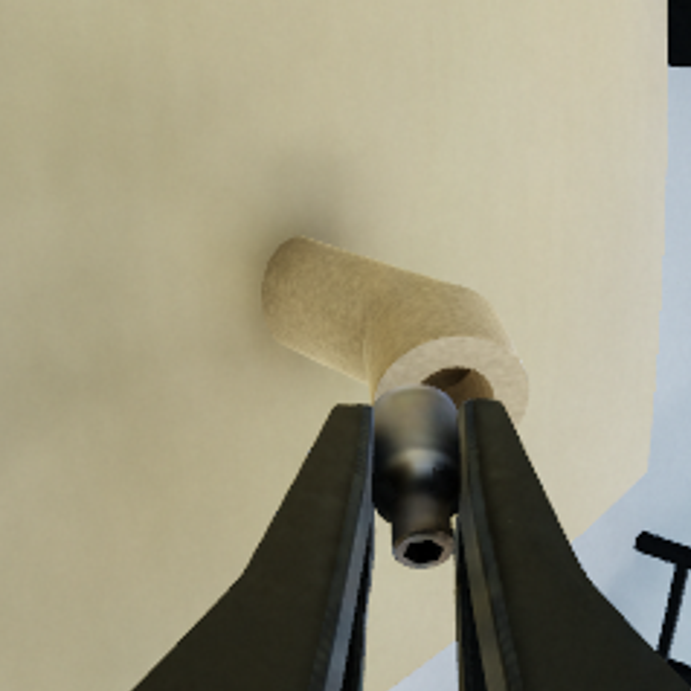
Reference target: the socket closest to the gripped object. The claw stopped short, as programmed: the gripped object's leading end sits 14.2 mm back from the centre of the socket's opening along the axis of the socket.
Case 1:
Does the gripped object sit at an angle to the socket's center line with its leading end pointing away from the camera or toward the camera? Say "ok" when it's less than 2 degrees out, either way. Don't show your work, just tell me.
toward
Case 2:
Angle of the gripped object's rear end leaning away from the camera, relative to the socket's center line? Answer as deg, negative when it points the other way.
6
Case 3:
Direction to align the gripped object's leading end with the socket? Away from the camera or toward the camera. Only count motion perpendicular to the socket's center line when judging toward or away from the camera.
away
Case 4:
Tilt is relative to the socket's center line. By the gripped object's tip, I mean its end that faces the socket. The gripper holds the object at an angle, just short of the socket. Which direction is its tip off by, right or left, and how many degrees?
Right, 5 degrees
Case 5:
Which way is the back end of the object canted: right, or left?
It's canted left.
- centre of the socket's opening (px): [452, 403]
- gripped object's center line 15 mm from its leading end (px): [419, 498]
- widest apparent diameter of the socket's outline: 86 px
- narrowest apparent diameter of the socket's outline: 69 px
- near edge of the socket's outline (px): [443, 368]
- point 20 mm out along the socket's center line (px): [477, 485]
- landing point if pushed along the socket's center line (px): [399, 361]
